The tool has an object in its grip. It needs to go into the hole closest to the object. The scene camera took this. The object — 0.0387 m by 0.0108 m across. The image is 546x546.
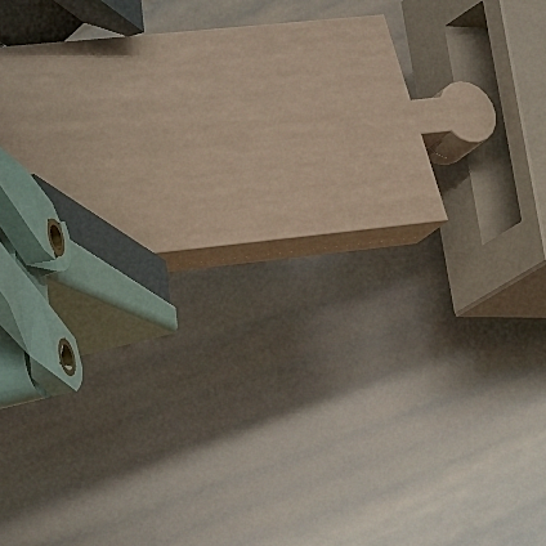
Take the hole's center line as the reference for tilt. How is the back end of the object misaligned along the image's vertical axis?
Tilted down

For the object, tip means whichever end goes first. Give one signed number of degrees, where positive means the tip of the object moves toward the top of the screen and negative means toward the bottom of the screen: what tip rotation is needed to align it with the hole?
-6.0

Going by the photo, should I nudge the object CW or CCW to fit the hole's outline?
Nudge it 3.1° CW.

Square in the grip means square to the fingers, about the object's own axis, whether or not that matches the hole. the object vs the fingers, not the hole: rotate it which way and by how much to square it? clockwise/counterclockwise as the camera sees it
clockwise, 1.7°

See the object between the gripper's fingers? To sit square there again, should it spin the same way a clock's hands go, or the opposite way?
It should spin the same way as a clock's hands, by 1.7°.

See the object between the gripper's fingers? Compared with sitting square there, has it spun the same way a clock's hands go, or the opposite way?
It has spun the opposite way to a clock's hands, by 1.7°.

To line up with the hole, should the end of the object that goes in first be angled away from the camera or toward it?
toward
